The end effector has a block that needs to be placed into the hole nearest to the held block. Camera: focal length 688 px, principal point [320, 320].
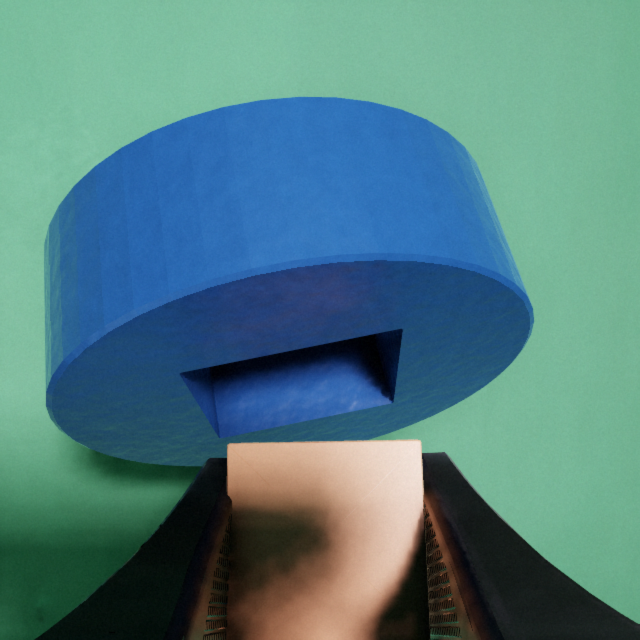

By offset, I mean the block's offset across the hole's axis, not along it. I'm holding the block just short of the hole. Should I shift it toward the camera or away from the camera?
I should shift it toward the camera.
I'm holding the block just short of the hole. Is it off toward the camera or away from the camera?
It's off away from the camera.
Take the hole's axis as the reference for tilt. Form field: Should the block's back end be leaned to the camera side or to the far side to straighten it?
The back end should be leaned 15.3° to the camera side.
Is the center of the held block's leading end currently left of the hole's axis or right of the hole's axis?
Right
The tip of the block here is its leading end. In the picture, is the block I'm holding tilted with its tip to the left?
No
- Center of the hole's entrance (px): [300, 390]
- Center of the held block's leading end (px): [326, 443]
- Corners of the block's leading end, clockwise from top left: [226, 443], [421, 439], [405, 443], [251, 446]
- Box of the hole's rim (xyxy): [178, 328, 403, 438]
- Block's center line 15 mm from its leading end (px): [328, 531]
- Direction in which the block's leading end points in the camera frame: [-0.02, -0.98, 0.20]
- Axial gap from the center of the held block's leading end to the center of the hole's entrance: 10 mm
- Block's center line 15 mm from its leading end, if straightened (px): [343, 528]
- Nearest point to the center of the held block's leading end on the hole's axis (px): [310, 443]
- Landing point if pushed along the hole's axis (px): [315, 390]
